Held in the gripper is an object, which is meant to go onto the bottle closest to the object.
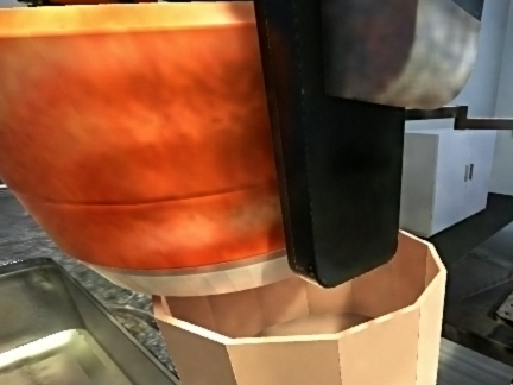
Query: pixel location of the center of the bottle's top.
x=310, y=259
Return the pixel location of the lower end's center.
x=254, y=212
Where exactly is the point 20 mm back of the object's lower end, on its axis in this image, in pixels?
x=225, y=126
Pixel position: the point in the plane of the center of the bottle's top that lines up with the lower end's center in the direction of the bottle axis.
x=260, y=244
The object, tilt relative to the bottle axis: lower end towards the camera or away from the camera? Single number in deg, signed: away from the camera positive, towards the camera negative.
8
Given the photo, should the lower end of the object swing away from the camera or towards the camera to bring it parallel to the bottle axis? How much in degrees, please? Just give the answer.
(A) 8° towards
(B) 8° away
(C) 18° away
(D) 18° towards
A
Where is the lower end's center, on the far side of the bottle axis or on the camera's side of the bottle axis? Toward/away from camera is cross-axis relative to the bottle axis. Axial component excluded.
Far side
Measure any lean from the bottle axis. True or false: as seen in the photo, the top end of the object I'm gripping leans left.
True
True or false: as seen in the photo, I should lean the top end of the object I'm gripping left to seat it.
False
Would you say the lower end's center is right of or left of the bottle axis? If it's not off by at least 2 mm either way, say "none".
Left
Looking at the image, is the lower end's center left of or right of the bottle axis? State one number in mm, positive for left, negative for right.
11
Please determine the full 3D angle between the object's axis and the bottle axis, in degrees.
10
